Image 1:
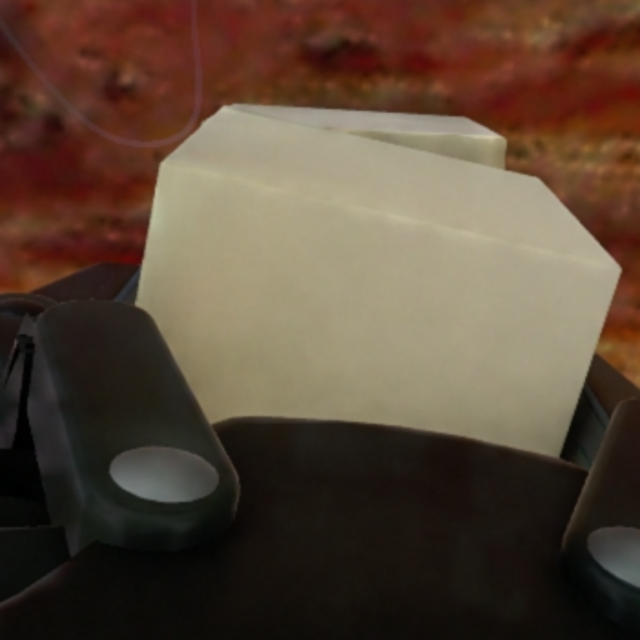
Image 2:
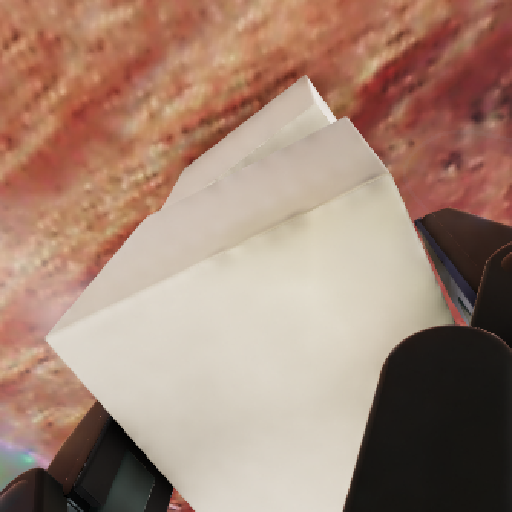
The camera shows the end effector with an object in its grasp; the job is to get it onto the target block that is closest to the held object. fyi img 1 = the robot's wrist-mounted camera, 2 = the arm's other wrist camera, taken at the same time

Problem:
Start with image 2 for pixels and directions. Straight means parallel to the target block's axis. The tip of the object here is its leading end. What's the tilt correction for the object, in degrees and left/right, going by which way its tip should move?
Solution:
2° left
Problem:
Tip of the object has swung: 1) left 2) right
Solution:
2
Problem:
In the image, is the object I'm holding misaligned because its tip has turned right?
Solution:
Yes
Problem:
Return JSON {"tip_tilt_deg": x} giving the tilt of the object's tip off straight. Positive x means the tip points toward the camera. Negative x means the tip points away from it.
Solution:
{"tip_tilt_deg": -4}
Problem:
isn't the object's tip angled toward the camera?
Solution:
no
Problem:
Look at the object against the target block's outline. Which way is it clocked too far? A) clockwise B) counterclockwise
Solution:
A
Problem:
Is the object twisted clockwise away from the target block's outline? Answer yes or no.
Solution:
Yes
